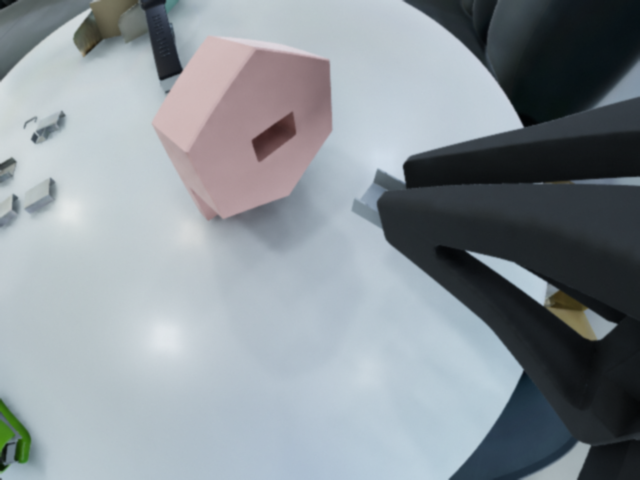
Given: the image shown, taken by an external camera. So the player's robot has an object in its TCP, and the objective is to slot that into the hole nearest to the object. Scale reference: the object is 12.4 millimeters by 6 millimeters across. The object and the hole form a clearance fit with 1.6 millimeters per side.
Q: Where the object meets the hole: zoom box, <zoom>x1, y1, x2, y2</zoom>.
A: <zoom>180, 20, 420, 260</zoom>
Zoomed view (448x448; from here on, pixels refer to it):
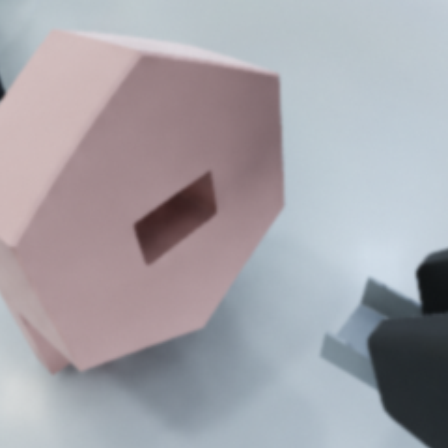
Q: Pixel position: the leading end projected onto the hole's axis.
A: [330, 312]
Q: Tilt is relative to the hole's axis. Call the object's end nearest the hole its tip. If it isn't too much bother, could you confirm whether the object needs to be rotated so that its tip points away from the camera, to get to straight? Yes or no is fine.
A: Yes
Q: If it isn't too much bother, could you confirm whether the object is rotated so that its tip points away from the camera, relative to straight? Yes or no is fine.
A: No
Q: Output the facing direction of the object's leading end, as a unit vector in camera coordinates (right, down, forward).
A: [-0.83, -0.51, 0.23]
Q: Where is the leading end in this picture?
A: [344, 316]
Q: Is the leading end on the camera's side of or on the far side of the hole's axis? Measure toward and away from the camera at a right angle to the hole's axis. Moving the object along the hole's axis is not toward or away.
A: far side
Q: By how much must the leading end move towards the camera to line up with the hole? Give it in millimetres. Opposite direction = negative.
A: 5.4
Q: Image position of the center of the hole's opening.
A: [178, 218]
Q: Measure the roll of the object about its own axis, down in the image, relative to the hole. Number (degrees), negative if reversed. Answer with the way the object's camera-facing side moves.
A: -3.1
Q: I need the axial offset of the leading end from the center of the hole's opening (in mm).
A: 29.3
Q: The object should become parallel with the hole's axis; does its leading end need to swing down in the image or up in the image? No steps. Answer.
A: up
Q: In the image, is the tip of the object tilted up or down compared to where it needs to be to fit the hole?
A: down
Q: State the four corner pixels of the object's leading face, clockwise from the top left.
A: [369, 276], [361, 302], [319, 359], [325, 333]
